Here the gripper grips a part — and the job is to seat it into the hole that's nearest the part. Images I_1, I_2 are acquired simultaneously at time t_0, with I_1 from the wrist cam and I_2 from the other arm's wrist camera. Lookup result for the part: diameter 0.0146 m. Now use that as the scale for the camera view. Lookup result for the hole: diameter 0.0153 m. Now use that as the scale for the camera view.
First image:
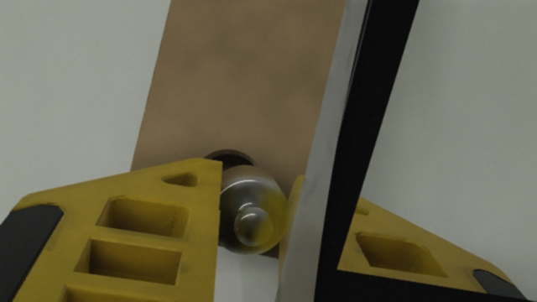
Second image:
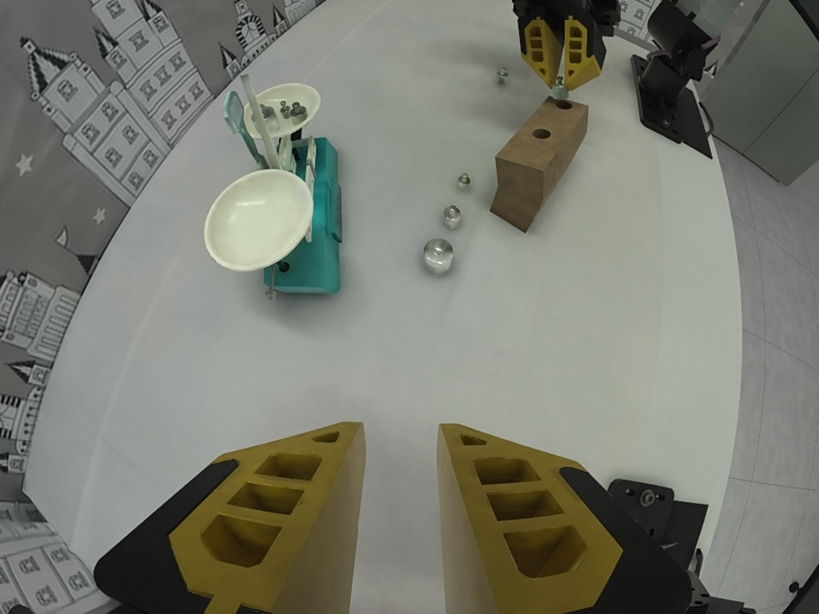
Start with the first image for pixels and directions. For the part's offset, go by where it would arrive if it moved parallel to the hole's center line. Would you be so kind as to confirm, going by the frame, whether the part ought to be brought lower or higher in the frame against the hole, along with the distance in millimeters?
Higher, 3 mm
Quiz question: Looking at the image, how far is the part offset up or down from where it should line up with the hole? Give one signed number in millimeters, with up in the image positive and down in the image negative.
-3 mm
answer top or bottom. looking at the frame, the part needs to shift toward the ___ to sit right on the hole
top
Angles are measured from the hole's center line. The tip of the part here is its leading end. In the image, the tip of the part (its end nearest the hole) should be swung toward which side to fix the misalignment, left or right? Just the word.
right
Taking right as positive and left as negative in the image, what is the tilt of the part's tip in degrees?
-5°
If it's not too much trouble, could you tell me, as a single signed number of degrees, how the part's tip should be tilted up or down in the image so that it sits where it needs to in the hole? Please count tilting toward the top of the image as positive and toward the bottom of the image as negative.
-13°
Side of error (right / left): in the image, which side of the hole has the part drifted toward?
Right
